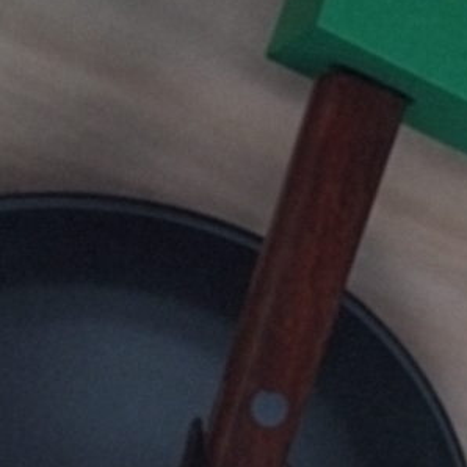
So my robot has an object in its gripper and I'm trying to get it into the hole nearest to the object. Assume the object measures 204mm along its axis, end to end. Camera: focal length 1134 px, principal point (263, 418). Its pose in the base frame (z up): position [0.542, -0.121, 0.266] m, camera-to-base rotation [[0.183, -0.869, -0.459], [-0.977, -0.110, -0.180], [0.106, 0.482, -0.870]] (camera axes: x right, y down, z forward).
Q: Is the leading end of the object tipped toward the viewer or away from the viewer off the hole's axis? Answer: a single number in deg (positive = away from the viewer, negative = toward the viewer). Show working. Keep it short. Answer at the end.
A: If it were straight, the object would be seen about 73° from end-on
It's seen about 68° from end-on
Its tail end leans 73 - 68 = 5° toward the viewer, so its leading end points away from the viewer
=> 5
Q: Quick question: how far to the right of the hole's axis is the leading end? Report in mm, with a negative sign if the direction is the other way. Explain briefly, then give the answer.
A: Leading end at (360, 87), hole at (366, 85)
Gap along the axis ≈ 1.3 mm
Pushed straight in, it lands at (362, 81)
Its miss has a component of 5.3 px to the left
Scale that way ≈ 5.46 px/mm
Offset = 5.3 / 5.46 = 1.0 mm
=> -1.0
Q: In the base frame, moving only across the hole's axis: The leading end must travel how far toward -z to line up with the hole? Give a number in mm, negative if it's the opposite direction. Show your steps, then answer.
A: Move to the right ≈ 1.0 mm, along [-0.14, -0.96, 0.25]
Move away from the viewer ≈ 1.8 mm, along [-0.46, -0.16, -0.87]
z: 1.0 × 0.25 + 1.8 × -0.87 = -1.3 mm
=> 1.3
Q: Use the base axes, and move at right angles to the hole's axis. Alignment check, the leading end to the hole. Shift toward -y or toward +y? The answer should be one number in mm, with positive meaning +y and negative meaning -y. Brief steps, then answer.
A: Move to the right ≈ 1.0 mm, along [-0.14, -0.96, 0.25]
Move away from the viewer ≈ 1.8 mm, along [-0.46, -0.16, -0.87]
y: 1.0 × -0.96 + 1.8 × -0.16 = -1.2 mm
=> -1.2
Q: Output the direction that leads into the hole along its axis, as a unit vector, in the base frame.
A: [0.88, -0.24, -0.42]
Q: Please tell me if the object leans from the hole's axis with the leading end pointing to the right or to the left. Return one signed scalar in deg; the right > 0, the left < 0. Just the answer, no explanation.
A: -2
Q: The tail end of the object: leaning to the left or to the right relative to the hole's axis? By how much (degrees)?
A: right, 2°
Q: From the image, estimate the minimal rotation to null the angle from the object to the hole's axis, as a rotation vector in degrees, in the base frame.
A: [-2, -5, -1]
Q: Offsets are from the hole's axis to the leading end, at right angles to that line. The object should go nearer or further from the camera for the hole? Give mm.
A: Further, 1.8 mm.
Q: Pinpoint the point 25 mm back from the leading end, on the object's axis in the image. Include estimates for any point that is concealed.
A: (319, 215)
